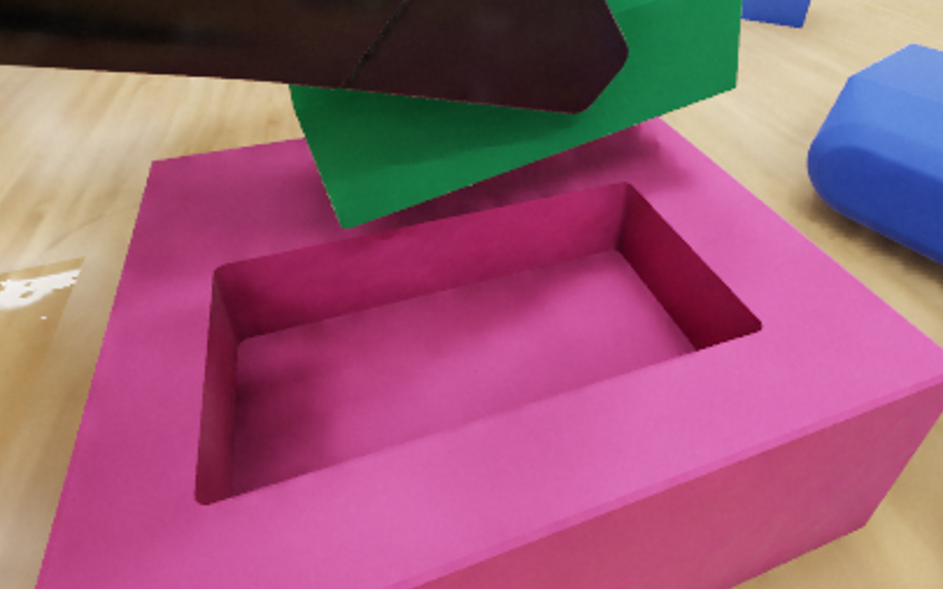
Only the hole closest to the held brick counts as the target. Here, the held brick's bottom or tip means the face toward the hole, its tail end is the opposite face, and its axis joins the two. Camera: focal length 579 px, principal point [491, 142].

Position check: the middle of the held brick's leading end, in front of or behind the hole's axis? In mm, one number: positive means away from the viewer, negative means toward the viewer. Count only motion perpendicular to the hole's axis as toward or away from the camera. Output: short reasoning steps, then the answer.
Bottom at [515, 109], hole at [475, 296]
Gap along the axis ≈ 11.8 mm
Pushed straight in, it lands at [513, 168]
Its miss has a component of 125.9 px away from the viewer
Scale that way ≈ 4.1 px/mm
Offset = 125.9 / 4.1 = 30.7 mm
=> 30.7

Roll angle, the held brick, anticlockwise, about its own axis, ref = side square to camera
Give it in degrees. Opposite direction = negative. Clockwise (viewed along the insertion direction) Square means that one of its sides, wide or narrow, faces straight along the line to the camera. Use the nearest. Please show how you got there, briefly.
Across its bottom, its midline runs from [328, 173] to [678, 54]
Square to the camera, that would run from [330, 141] to [707, 77]
So it's rolled about 18° anticlockwise
=> 18

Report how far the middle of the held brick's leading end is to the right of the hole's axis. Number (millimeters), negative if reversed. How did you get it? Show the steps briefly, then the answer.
Bottom at [515, 109], hole at [475, 296]
Gap along the axis ≈ 11.8 mm
Pushed straight in, it lands at [513, 168]
Its miss has a component of 34.7 px to the right
Scale that way ≈ 6.41 px/mm
Offset = 34.7 / 6.41 = 5.4 mm
=> 5.4

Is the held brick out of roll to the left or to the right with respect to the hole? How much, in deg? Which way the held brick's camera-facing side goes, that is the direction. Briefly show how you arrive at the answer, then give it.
Across its bottom, its midline runs from [328, 173] to [678, 54]
Matched to the hole, that would run from [327, 170] to [681, 56]
So it's rolled about 1° to the right
=> right, 1°
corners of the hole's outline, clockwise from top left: [213, 266], [628, 180], [767, 328], [192, 510]
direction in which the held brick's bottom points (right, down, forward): [0.17, 0.83, 0.53]
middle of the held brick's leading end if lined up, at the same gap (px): [475, 227]
